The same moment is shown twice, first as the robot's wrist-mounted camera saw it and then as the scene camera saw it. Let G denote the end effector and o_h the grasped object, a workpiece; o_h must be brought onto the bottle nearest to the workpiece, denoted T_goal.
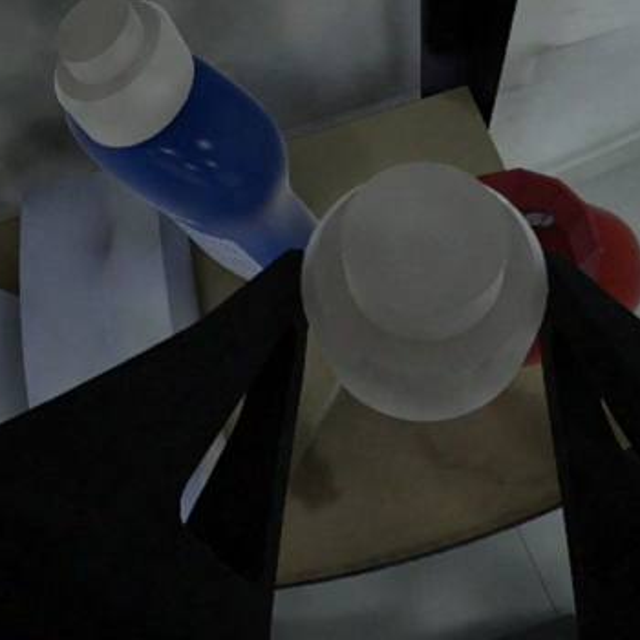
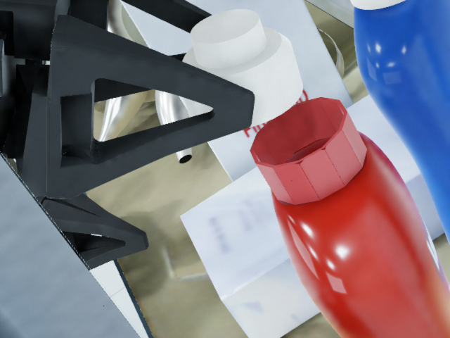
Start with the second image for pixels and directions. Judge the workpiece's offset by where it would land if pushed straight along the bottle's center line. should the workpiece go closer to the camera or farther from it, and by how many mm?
closer to the camera, 25 mm
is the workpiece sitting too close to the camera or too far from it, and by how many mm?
too far from the camera, 25 mm
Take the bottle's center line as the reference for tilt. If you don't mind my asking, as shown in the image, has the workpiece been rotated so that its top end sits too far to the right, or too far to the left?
Its top end sits 12° too far to the right.
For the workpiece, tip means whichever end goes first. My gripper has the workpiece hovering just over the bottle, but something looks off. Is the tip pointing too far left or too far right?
Too far left.
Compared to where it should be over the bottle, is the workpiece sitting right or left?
left
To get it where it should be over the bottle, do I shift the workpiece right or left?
right
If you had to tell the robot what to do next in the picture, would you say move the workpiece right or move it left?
I'd say move it right.
